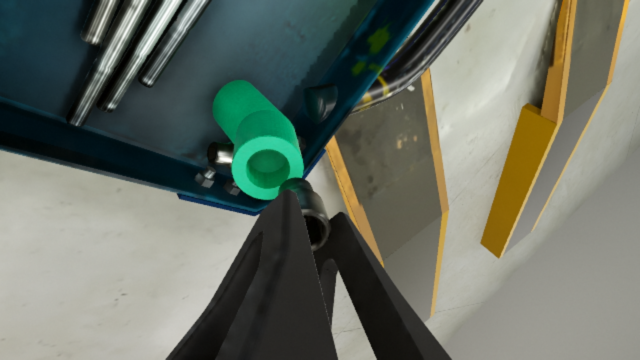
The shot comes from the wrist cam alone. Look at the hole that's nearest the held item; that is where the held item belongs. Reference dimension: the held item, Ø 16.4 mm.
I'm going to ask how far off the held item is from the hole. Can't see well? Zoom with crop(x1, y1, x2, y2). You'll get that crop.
crop(210, 90, 380, 260)
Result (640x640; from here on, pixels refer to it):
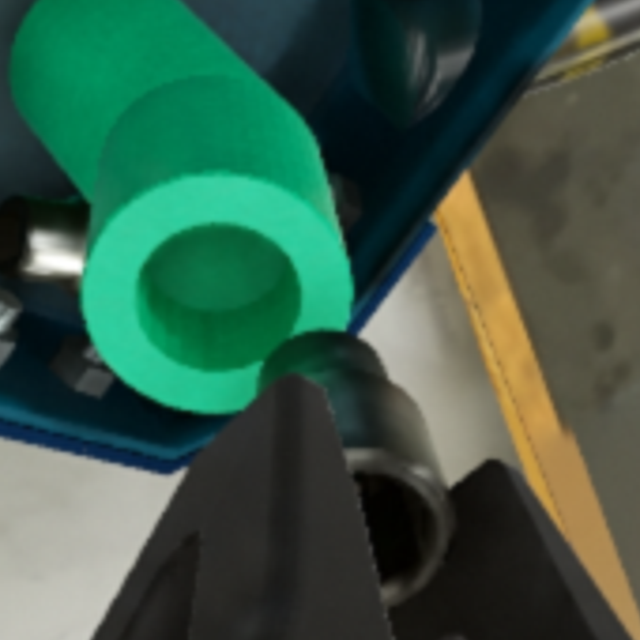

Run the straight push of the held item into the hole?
Not yet. Move the held item 0.0093 m left and 0.0005 m to the near side. Then push it straight in.
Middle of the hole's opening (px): (218, 299)
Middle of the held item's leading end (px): (321, 384)
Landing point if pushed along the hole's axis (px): (304, 293)
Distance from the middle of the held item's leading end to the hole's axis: 0.0093 m
